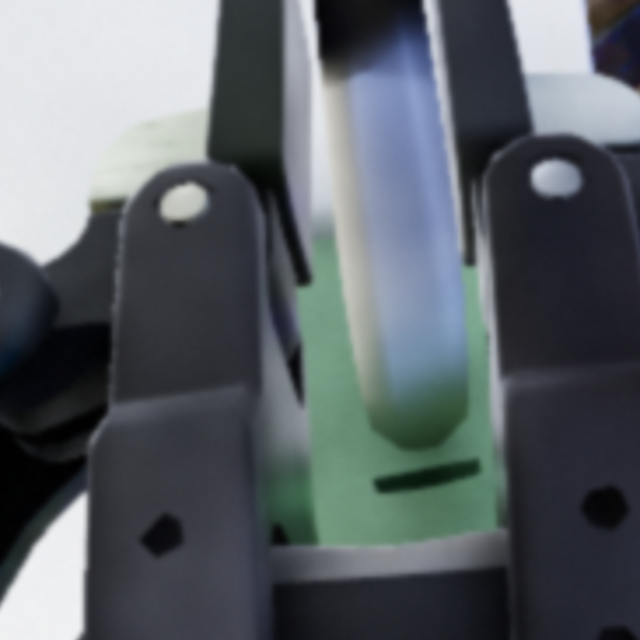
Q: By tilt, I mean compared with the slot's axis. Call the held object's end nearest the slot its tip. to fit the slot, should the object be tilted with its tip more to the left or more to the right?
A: right
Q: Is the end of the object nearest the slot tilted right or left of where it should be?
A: left
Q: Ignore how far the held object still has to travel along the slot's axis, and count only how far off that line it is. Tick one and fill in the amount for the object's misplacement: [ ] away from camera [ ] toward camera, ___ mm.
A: Away from camera, 5.5 mm
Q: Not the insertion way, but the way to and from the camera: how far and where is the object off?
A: 5.5 mm too far from the camera
